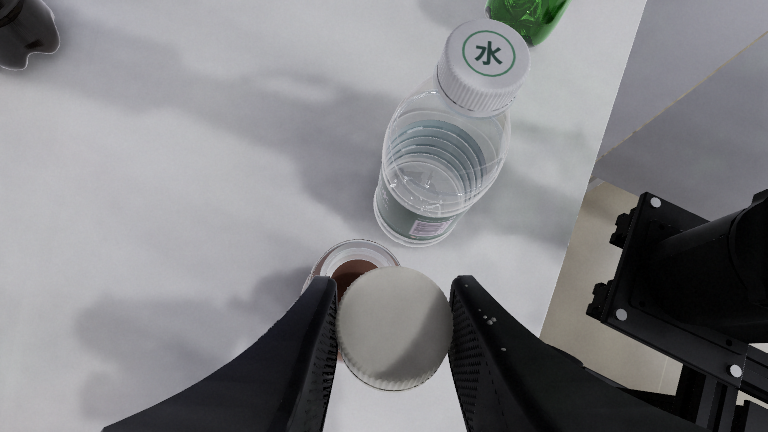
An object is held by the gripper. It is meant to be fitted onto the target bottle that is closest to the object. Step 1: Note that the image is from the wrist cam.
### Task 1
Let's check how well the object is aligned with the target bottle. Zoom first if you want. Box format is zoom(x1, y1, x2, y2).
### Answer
zoom(210, 82, 560, 432)
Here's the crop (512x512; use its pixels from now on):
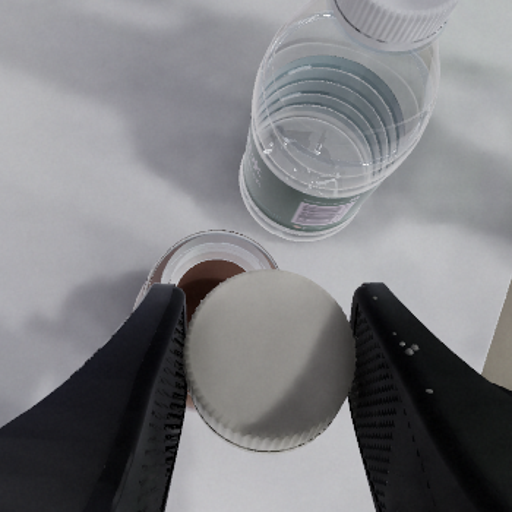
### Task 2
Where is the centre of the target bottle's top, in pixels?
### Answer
[218, 290]
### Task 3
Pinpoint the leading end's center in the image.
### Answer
[267, 369]
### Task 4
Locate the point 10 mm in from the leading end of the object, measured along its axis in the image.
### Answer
[268, 355]
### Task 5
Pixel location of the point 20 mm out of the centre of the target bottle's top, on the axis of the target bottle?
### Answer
[220, 274]
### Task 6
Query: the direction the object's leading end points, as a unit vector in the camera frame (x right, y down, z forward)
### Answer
[-0.01, 0.50, 0.87]
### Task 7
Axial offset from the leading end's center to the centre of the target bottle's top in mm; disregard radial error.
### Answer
Can't tell exactly when looking along the axis: roughly 3 to 18 mm. A side view would help.
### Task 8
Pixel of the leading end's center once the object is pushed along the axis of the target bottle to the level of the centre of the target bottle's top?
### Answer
[263, 370]
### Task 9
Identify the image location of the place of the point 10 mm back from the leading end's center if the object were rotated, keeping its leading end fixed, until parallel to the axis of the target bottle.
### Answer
[272, 368]
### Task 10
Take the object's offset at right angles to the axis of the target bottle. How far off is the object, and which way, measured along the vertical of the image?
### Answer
17 mm toward the bottom
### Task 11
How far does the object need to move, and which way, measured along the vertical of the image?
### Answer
17 mm toward the top
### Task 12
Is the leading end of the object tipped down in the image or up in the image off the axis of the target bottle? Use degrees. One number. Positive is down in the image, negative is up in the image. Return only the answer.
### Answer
12.9
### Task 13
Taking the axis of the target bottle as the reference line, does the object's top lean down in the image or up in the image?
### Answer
Up
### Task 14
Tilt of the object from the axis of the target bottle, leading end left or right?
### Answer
Right
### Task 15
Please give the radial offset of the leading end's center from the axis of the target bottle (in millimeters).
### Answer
20
